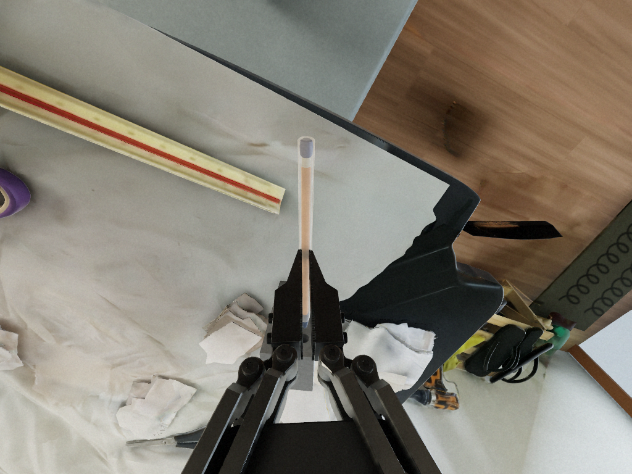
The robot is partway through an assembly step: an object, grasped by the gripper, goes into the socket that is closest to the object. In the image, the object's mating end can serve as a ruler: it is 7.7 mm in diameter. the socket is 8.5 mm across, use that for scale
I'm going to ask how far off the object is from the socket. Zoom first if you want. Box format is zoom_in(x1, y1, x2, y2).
zoom_in(250, 300, 350, 400)
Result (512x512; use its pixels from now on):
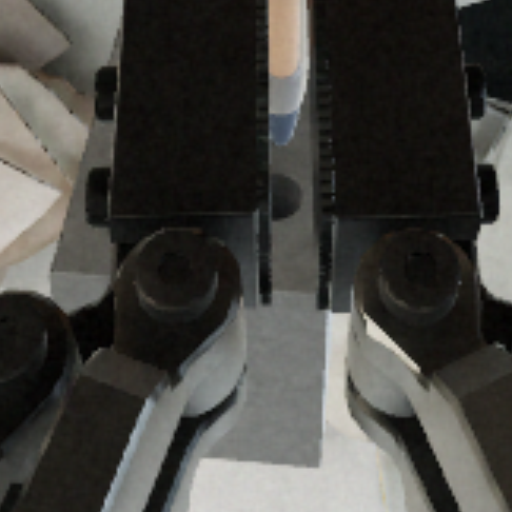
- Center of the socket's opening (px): (276, 197)
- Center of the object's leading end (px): (280, 142)
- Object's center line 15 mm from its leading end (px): (281, 79)
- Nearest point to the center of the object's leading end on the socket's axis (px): (276, 123)
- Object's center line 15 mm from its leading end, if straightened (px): (281, 72)
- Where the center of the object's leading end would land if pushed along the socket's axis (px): (279, 216)

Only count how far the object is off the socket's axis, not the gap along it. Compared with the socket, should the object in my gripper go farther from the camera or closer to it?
It should go farther from the camera.

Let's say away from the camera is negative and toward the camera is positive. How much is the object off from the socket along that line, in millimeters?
+3.6 mm

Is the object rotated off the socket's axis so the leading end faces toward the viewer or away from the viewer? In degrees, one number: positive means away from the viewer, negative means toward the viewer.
+5

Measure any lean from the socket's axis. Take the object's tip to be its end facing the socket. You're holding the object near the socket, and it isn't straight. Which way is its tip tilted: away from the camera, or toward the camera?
away
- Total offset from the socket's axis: 3.6 mm
